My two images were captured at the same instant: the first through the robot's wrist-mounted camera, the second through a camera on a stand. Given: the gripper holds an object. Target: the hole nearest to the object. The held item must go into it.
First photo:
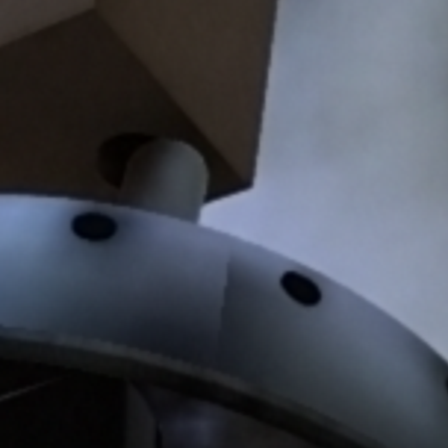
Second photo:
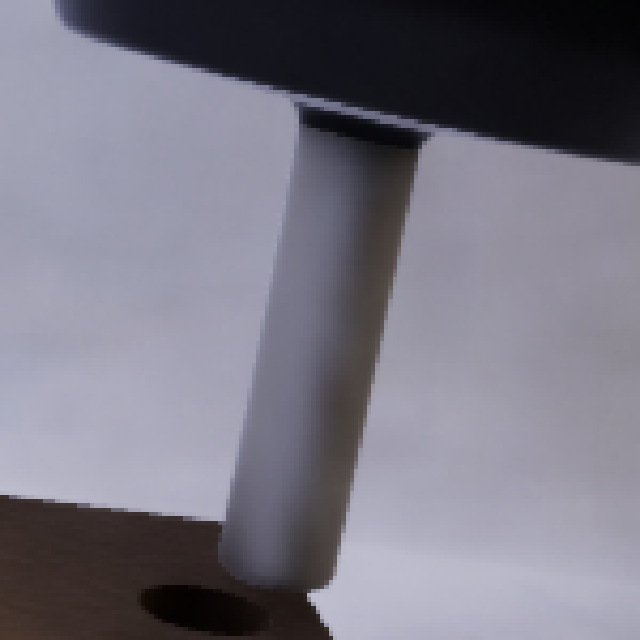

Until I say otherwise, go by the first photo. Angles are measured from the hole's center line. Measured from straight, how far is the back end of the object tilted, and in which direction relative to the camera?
5.7°, toward the camera

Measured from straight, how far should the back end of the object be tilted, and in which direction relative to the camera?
5.7°, away from the camera

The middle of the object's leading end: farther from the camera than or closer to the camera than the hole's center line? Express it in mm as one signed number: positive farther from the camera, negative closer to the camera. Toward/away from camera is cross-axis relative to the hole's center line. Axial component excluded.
-3.3

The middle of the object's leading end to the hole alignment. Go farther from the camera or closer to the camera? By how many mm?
Farther, 3.3 mm

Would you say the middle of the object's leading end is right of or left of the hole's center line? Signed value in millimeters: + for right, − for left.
+2.8

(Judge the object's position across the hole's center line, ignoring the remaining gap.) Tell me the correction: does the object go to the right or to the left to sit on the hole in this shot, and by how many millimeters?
To the left, 2.8 millimeters

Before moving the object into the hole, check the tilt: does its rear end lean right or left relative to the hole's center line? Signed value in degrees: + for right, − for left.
-2.3

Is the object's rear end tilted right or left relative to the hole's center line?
Left
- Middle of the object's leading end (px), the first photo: (169, 163)
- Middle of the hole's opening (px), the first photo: (139, 164)
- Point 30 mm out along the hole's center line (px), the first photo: (92, 416)
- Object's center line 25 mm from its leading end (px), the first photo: (125, 354)
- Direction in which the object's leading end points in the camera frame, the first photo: [0.16, -0.67, 0.73]
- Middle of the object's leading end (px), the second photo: (272, 583)
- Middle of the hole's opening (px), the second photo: (205, 609)
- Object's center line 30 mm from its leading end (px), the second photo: (362, 120)
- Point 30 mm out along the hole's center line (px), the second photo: (286, 149)
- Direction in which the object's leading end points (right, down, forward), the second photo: [-0.22, 0.93, 0.30]
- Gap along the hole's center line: 2.1 mm
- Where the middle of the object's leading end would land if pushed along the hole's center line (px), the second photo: (267, 613)
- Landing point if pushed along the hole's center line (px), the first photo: (172, 147)

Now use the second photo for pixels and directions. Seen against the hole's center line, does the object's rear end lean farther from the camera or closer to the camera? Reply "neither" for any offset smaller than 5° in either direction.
Farther

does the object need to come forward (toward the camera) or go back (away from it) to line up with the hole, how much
forward, 1.7 mm

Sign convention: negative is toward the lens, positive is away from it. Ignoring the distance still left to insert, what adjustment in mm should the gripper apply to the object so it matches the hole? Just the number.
-1.7
